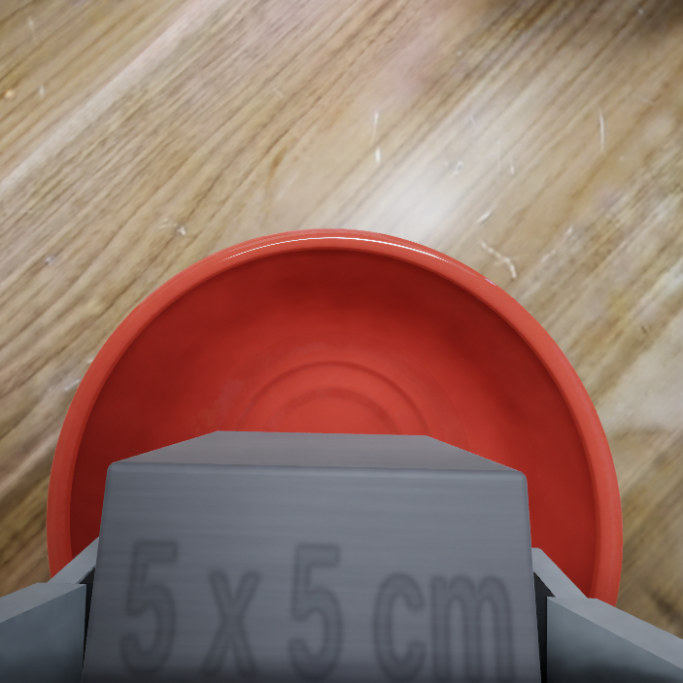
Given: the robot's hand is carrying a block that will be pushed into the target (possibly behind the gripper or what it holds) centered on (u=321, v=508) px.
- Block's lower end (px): (319, 549)
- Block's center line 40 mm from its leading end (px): (314, 647)
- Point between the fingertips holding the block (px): (318, 575)
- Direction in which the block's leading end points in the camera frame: [0.00, 0.20, 0.98]
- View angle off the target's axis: 19°
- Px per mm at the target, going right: 3.6
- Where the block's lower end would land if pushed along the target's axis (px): (324, 520)
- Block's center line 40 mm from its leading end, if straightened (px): (296, 674)

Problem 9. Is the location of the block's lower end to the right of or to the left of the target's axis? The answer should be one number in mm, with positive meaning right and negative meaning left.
+1.4

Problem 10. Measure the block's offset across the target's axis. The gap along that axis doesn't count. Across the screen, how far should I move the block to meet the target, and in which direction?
1.4 mm to the left

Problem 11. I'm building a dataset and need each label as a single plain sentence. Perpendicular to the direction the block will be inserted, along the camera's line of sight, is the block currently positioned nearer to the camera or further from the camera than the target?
It is positioned further from the camera.

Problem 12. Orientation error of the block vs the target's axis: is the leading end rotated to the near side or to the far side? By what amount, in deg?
Far side, 6°

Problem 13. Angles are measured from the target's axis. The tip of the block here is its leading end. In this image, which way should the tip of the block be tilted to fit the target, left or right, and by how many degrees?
Right, 2 degrees

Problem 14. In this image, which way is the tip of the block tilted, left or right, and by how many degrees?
Left, 2 degrees
